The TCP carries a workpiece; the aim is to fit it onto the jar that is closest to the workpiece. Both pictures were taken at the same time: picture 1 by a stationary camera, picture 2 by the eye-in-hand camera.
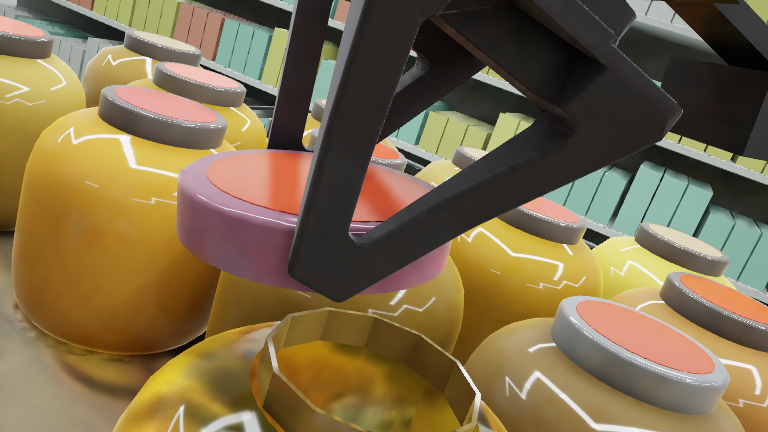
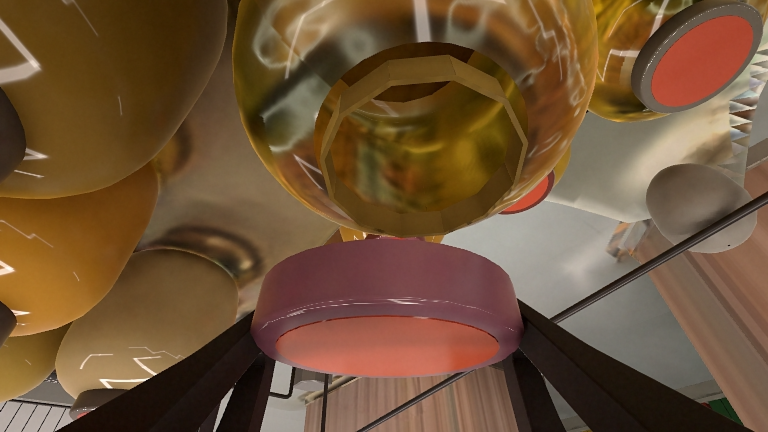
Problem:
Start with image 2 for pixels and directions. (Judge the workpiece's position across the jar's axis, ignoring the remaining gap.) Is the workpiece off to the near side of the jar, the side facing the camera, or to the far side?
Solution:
far

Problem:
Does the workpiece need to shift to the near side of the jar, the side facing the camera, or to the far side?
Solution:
near

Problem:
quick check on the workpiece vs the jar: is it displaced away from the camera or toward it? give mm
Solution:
away from the camera, 23 mm

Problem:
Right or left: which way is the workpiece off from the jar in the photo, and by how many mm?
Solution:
Left, 14 mm

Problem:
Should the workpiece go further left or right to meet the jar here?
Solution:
right

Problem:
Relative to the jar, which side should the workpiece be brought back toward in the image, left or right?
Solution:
Right

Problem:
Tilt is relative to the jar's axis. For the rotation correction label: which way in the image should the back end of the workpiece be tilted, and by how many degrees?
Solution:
Right, 3°

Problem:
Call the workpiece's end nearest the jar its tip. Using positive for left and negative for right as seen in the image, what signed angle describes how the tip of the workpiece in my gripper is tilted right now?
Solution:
-3°

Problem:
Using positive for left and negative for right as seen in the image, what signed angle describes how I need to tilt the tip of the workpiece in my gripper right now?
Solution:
3°

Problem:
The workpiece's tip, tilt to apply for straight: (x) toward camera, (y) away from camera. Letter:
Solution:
y

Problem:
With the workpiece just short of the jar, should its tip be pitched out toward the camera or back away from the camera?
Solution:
Back away from the camera
